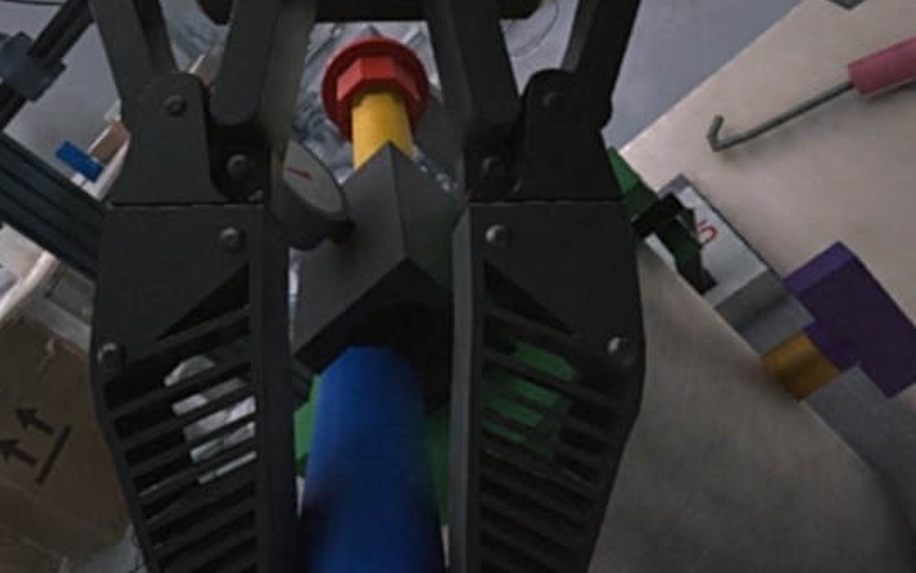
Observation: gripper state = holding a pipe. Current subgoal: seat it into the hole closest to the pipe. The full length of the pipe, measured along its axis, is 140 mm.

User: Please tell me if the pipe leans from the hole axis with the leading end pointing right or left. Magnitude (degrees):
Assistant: right, 1°

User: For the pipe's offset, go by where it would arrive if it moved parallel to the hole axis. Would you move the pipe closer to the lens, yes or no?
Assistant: Yes

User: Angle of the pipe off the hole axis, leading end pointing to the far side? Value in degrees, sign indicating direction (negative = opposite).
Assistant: +16

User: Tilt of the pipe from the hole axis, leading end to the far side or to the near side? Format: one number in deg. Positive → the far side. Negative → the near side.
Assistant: +16

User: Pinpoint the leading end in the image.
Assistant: (370, 390)

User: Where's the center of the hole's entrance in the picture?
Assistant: (404, 353)

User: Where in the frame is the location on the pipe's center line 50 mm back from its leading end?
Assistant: (369, 540)

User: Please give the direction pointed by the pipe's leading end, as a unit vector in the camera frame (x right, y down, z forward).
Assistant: [0.00, -0.16, 0.99]

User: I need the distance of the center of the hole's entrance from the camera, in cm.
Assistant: 17.2 cm

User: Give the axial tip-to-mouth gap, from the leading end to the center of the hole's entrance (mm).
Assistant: 7.1 mm

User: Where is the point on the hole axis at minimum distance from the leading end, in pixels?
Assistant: (407, 374)

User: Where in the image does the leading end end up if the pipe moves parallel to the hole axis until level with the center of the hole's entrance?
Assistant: (369, 368)

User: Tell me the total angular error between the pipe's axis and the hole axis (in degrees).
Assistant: 16°
